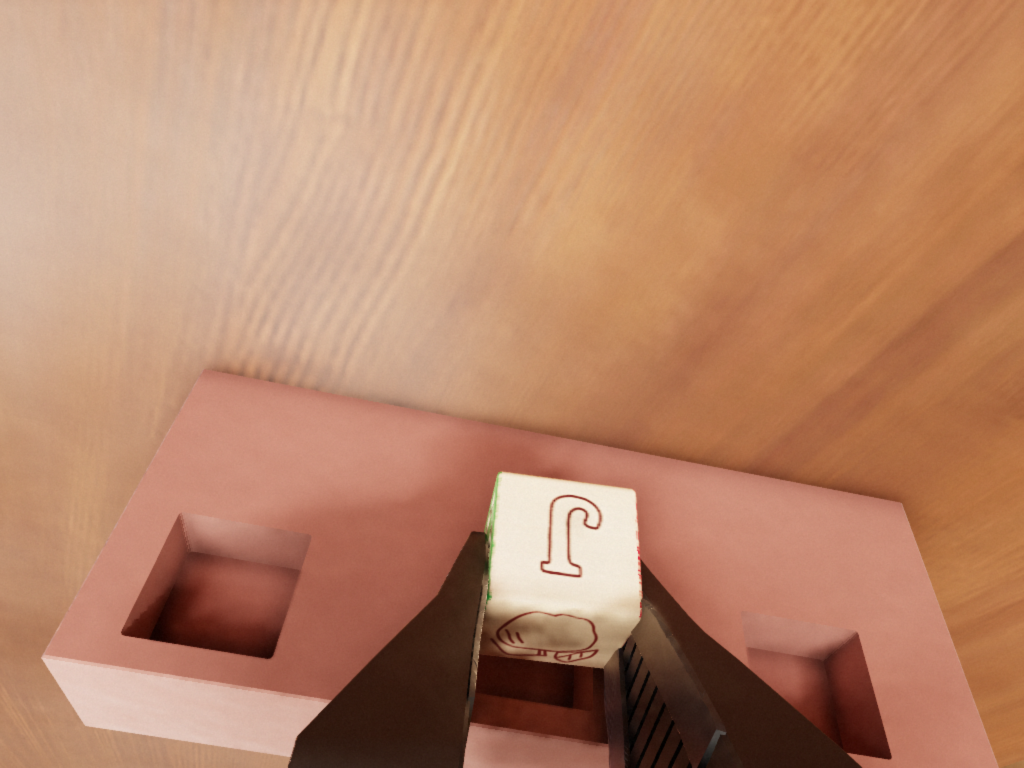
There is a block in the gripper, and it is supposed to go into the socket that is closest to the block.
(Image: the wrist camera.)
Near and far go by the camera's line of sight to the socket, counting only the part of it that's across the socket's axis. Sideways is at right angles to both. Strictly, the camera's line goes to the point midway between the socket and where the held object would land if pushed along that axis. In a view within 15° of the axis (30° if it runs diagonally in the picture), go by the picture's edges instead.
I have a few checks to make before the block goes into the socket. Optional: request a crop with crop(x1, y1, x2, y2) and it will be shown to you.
crop(400, 448, 720, 768)
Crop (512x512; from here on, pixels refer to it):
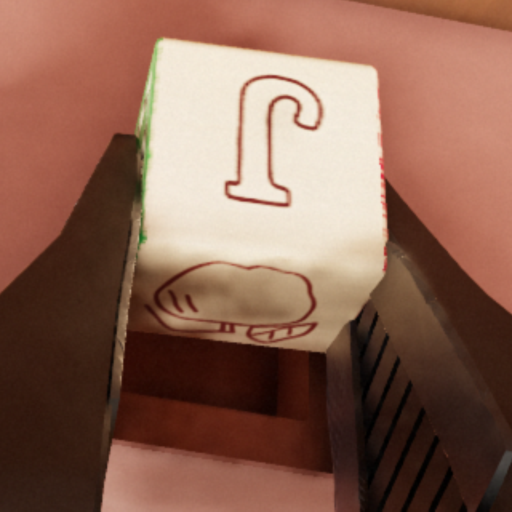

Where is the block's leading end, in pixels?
(226, 242)

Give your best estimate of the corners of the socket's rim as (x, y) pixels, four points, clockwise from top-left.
(110, 183), (309, 218), (308, 421), (81, 385)

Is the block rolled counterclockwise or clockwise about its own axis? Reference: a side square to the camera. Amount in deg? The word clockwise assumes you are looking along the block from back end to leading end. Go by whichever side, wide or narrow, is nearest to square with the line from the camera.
19° counterclockwise

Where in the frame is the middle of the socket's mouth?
(203, 295)

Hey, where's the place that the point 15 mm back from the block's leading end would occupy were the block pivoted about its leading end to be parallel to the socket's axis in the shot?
(250, 190)

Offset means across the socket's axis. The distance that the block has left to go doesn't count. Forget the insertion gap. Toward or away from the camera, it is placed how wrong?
Too far away from the camera

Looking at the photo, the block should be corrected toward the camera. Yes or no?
Yes

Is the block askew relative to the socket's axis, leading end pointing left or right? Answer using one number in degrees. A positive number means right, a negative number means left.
1

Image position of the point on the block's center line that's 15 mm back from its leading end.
(246, 196)

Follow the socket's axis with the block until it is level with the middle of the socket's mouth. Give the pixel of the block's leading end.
(221, 254)

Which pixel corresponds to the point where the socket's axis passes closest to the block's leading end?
(209, 283)

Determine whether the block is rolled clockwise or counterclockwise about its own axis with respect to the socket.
counterclockwise

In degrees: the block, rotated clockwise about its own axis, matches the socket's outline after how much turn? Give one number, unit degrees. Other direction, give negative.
2

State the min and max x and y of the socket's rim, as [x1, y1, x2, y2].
[81, 183, 309, 421]

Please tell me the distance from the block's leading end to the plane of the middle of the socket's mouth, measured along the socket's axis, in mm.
4

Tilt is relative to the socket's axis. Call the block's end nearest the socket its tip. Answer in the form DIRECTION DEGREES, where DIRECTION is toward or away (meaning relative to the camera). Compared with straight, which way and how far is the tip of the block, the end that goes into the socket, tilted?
away 4

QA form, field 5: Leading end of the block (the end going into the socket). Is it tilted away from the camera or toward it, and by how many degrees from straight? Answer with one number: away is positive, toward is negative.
4°
